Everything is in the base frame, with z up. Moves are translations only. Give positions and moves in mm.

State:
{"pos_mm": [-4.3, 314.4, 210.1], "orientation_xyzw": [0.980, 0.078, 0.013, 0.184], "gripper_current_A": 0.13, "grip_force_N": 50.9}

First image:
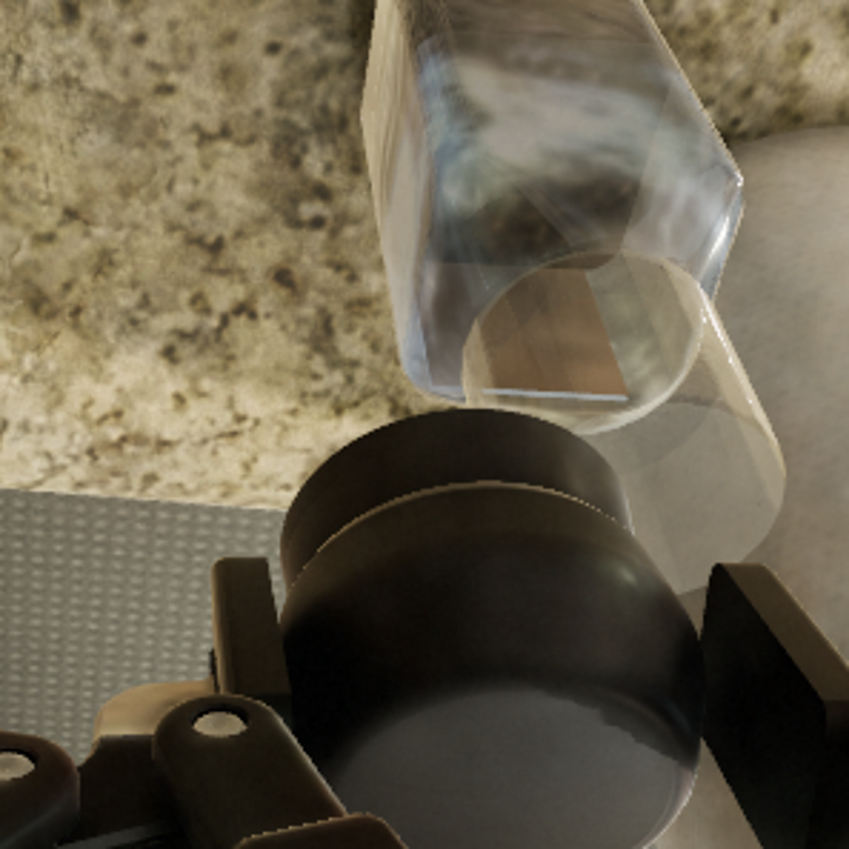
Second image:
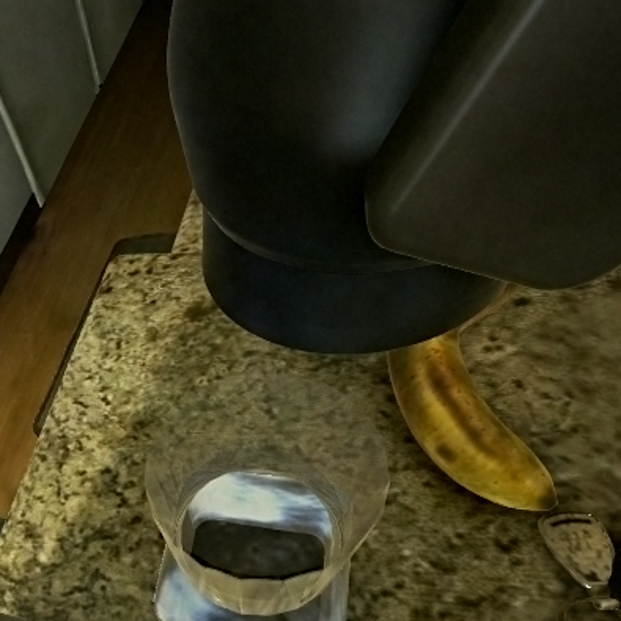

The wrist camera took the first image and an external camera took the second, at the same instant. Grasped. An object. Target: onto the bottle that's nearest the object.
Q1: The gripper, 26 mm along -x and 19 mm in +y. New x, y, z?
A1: [-30.3, 333.4, 210.1]
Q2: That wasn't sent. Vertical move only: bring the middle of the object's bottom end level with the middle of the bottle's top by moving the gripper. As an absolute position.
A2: [-4.3, 314.4, 191.4]
